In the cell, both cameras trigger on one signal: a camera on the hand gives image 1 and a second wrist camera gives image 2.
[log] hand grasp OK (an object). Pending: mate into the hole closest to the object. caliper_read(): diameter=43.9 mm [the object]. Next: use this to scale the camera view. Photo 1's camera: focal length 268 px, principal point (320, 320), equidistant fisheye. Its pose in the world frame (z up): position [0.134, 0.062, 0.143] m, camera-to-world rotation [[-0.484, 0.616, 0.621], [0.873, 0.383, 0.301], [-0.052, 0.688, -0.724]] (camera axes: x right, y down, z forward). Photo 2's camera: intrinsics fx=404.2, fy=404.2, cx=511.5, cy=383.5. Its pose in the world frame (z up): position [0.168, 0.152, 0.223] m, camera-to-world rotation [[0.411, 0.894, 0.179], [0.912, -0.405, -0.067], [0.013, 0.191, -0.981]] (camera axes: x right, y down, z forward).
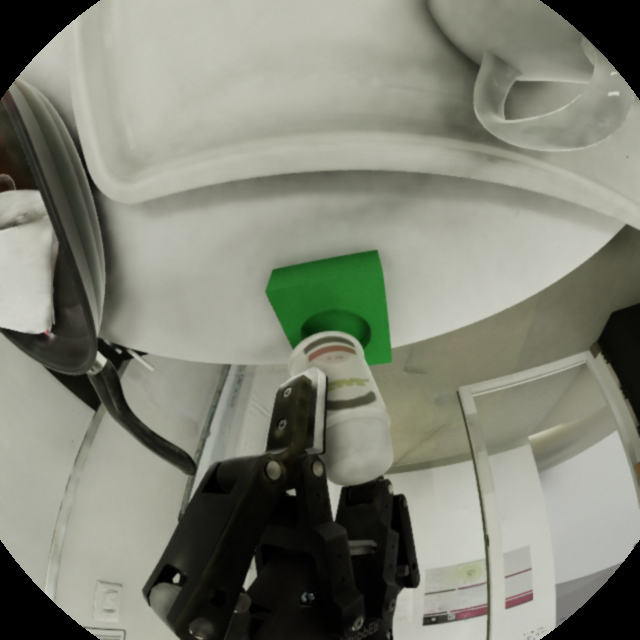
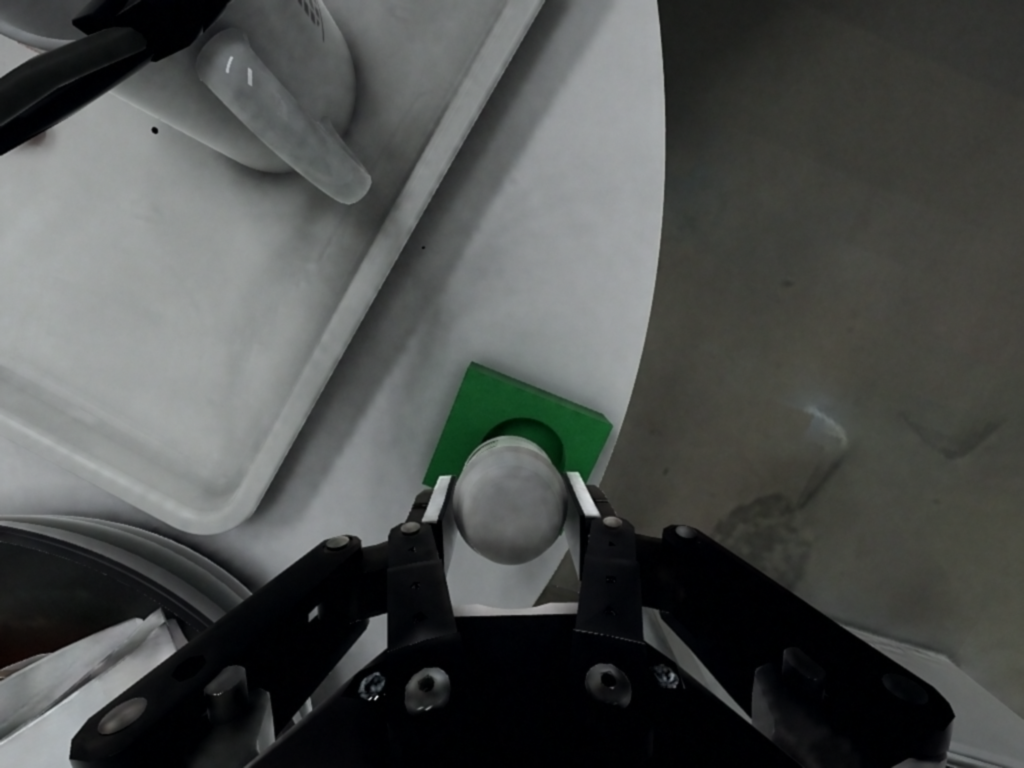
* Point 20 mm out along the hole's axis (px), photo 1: (335, 360)
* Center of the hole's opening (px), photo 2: (521, 460)
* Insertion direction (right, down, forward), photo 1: [0.05, -0.69, 0.72]
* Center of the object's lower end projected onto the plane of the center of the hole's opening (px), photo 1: (327, 331)
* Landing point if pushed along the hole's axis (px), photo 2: (508, 463)
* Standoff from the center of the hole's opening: 24.1 mm
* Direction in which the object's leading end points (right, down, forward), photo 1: [-0.19, -0.54, 0.82]
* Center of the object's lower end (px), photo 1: (326, 361)
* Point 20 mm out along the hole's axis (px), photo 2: (522, 476)
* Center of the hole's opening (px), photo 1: (335, 336)

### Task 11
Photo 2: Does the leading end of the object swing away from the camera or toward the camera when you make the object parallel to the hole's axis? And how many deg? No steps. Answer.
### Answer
Toward, 17 degrees

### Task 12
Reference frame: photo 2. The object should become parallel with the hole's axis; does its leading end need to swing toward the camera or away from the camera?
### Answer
Toward
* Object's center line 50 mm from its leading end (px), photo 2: (510, 503)
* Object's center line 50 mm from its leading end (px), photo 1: (349, 433)
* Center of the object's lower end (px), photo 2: (508, 483)

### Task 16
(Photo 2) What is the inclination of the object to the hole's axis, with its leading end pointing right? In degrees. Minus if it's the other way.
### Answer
-1

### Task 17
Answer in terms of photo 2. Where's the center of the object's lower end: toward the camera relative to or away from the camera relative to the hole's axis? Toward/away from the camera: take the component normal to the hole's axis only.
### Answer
Away

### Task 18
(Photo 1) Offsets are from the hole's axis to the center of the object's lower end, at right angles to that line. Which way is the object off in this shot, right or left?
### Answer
It's off to the left.

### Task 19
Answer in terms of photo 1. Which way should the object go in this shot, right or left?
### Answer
It should go right.
